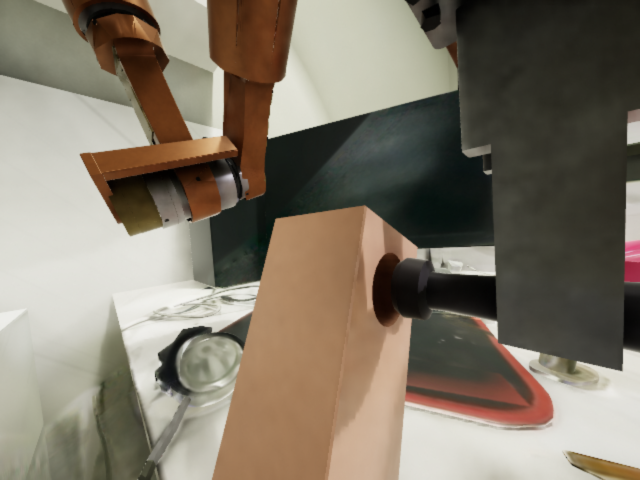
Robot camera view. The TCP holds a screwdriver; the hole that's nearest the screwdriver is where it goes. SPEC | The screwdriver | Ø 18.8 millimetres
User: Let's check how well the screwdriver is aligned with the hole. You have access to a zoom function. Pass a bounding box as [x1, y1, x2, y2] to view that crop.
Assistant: [310, 180, 540, 410]
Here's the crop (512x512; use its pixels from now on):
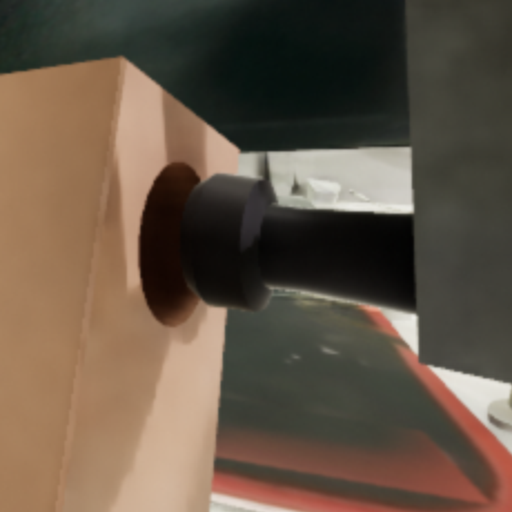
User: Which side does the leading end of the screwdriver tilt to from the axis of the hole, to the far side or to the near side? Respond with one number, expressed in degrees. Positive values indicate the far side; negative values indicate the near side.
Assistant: -1
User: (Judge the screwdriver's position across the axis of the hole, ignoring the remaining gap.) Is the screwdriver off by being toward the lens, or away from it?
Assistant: Away from the lens, 2.1 mm.
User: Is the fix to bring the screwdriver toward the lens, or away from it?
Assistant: Toward the lens, 2.1 mm.
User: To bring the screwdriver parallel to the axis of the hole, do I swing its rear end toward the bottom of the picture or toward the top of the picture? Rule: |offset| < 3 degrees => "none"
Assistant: none
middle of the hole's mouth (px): (179, 242)
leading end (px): (202, 236)
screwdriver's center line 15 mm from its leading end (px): (318, 251)
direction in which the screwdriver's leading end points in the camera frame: [-0.75, 0.01, 0.66]
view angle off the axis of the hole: 65 degrees
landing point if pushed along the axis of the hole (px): (185, 234)
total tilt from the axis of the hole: 2 degrees
